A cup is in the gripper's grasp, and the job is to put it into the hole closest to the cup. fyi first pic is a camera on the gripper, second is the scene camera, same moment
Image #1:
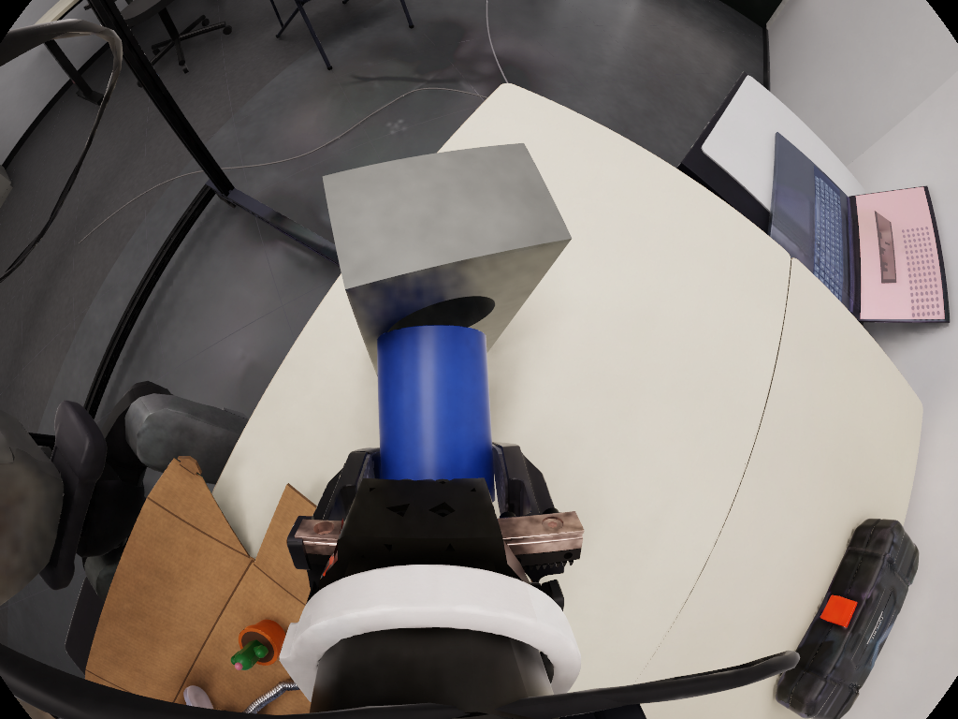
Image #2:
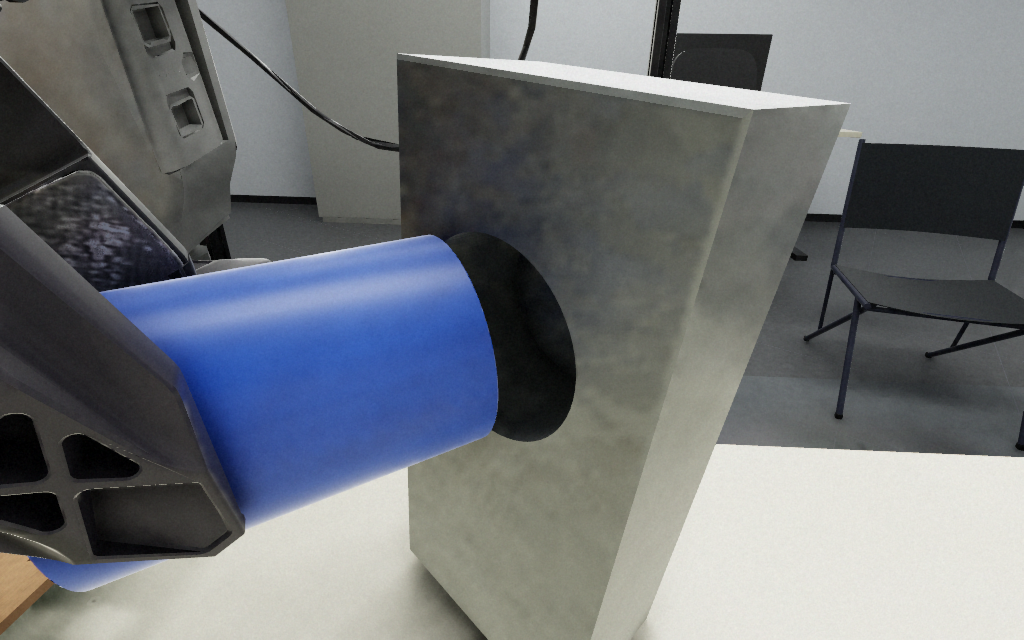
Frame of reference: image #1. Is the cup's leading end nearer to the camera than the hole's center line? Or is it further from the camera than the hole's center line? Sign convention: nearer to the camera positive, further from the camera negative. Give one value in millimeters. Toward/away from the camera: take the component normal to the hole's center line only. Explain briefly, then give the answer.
Image #1: leading end at (431, 339), hole at (441, 322)
Image #2: leading end at (449, 337), hole at (489, 340)
Let g be the gap along the axis, d the offset away from image #1's camera, and s the offset to the right in image #1
s ≈ -6.8 mm
In image #1 it looks 6.1 mm out along the axis: 0.96 g + 0.3 d + 0.01 s = 6.1
In image #2 it looks -4.6 mm across the axis (down is positive): 0.84 d + 0.54 s = -4.6
Solving: g = 6.8 mm, d = -1.1 mm
=> 1.1
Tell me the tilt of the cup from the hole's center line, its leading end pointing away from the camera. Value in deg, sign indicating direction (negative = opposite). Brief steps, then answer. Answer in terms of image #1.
If it were straight, the cup would be seen about 75° from end-on
It's seen about 77° from end-on
Its rear end leans 77 - 75 = 2° further from the camera, so its leading end points nearer to the camera
=> -2
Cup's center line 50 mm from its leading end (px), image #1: (436, 449)
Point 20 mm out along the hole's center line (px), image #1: (454, 362)
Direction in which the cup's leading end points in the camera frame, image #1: [-0.06, -0.98, 0.17]
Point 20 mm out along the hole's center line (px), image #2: (421, 371)
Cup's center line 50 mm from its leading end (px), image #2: (215, 402)
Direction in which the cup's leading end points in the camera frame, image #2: [0.87, -0.24, 0.44]
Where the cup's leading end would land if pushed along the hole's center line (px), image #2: (470, 329)
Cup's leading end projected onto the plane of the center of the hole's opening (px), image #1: (427, 325)
